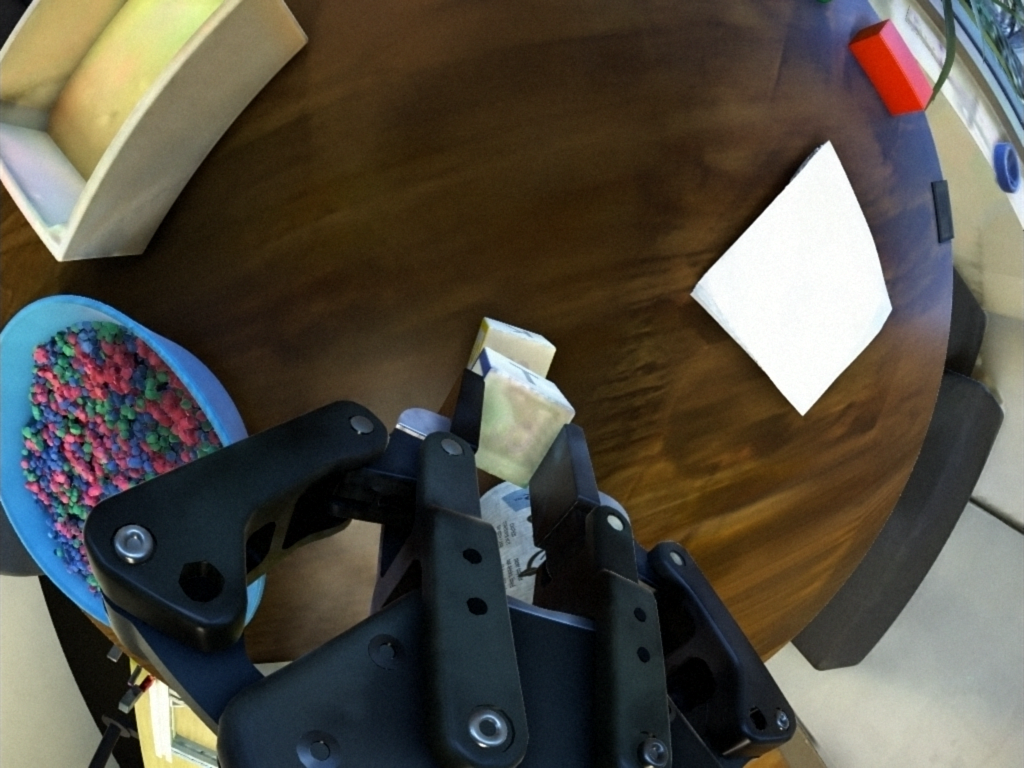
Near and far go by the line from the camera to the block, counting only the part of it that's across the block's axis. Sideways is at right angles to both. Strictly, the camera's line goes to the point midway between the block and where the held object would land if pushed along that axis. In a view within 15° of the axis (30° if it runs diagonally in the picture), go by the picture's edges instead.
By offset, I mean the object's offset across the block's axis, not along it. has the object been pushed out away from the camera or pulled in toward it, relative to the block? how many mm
pushed out away from the camera, 1.6 mm

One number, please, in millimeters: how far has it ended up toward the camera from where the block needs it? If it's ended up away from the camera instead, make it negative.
-1.6 mm

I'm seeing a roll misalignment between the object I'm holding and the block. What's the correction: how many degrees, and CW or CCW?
11° CCW

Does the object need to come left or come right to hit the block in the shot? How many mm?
Right, 8.9 mm

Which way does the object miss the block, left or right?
left
